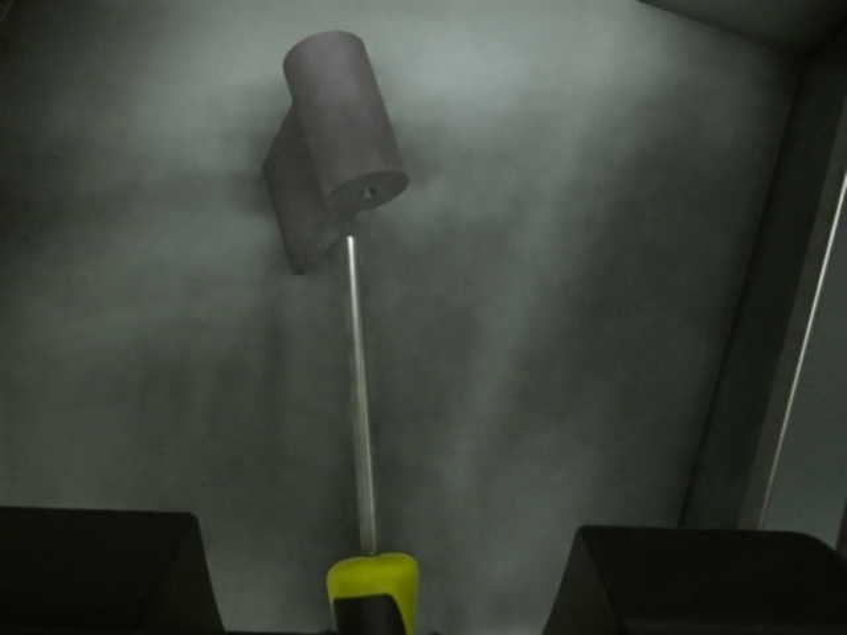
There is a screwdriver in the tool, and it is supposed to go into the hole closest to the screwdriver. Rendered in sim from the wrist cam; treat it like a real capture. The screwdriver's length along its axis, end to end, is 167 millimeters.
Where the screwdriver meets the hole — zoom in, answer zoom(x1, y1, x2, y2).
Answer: zoom(260, 160, 440, 340)
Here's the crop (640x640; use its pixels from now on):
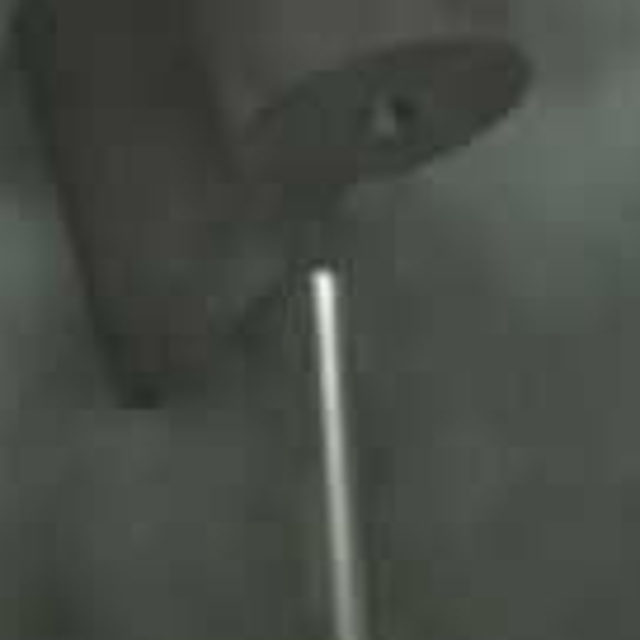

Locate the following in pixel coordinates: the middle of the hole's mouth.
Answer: [384, 116]

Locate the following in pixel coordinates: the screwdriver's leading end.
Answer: [320, 275]

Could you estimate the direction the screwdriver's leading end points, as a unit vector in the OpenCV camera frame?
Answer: [-0.10, -0.96, 0.28]

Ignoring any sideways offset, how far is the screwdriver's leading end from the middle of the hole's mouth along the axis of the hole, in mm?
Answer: 7.1 mm

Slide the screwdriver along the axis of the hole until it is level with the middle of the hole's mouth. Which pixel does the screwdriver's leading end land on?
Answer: [293, 187]

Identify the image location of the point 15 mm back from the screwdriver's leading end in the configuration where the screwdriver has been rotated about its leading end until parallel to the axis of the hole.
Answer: [379, 465]

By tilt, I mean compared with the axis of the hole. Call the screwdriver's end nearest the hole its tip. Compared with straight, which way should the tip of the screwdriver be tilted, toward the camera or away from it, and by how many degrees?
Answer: Toward the camera, 4°

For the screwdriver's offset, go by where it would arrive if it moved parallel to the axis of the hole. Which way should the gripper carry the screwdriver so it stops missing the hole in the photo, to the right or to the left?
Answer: It should carry it to the right.

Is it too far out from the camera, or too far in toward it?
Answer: Too far out from the camera, 7.5 mm.

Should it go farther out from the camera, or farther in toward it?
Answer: Farther in toward the camera, 7.5 mm.

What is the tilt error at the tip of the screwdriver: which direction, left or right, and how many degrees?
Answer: Right, 12°

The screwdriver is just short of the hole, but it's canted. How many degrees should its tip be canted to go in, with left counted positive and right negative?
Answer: +12°

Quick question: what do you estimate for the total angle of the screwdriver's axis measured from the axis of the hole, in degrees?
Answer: 12
